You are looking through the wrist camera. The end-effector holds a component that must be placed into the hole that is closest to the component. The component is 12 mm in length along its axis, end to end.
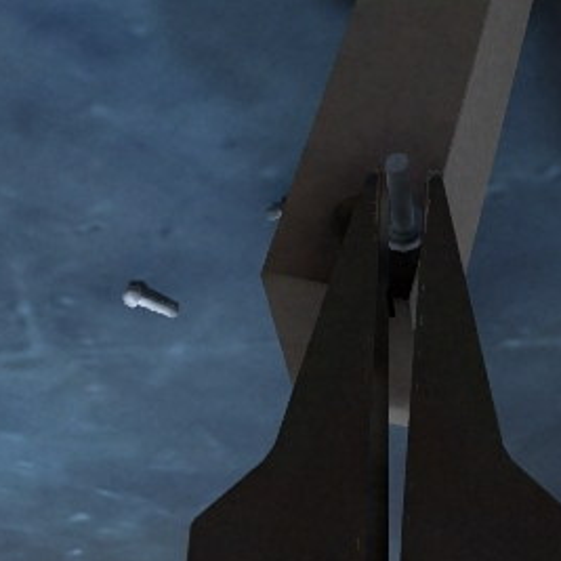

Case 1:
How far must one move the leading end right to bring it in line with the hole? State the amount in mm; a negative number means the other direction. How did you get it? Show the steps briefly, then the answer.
Leading end at (405, 238), hole at (360, 221)
Gap along the axis ≈ 0.8 mm
Pushed straight in, it lands at (406, 242)
Its miss has a component of 42.3 px right
Scale that way ≈ 10.53 px/mm
Offset = 42.3 / 10.53 = 4.0 mm
Answer: -4.0
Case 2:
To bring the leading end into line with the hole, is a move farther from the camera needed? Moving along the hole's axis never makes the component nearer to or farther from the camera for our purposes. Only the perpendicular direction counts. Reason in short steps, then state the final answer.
Leading end at (405, 238), hole at (360, 221)
Gap along the axis ≈ 0.8 mm
Pushed straight in, it lands at (406, 242)
Its miss has a component of 28.4 px closer to the camera
Scale that way ≈ 9.33 px/mm
Offset = 28.4 / 9.33 = 3.0 mm
Answer: Yes
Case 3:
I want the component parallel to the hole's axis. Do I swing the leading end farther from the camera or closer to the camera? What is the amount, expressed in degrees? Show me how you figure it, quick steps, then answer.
Leading end at (405, 238)
10 mm back along its center line: (397, 172)
If it were straight, that would be at (398, 181)
The difference has a component of 9.9 px farther from the camera
At about 9.66 px/mm, that's 9.9 / 9.66 = 1.0 mm
Its rear end leans asin(1.0 / 10) = 6° that way, so its leading end points closer to the camera
Answer: Farther, 6°
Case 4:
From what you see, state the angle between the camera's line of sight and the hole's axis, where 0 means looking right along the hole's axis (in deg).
31°
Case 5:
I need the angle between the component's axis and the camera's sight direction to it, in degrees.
36°
